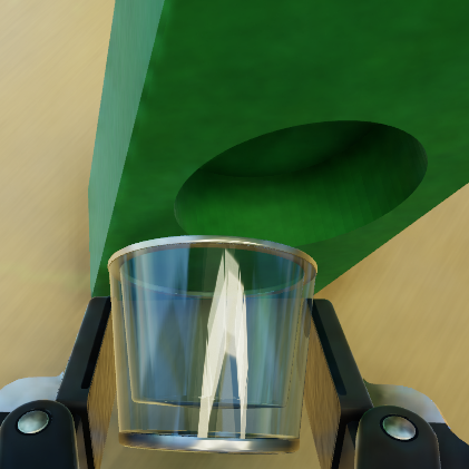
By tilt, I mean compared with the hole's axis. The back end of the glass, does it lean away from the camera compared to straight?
Yes

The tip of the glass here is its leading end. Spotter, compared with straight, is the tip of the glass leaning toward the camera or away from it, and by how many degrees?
Toward the camera, 4°

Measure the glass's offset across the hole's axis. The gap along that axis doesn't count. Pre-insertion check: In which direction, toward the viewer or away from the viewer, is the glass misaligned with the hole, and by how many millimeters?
Away from the viewer, 12.7 mm

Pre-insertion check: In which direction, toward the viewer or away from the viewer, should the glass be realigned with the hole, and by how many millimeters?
Toward the viewer, 12.7 mm

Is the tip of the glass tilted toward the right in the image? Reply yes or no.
yes

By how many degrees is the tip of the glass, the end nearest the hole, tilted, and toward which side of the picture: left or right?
8° to the right

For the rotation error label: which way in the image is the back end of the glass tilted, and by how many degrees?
Left, 8°

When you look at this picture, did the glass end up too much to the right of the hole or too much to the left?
left
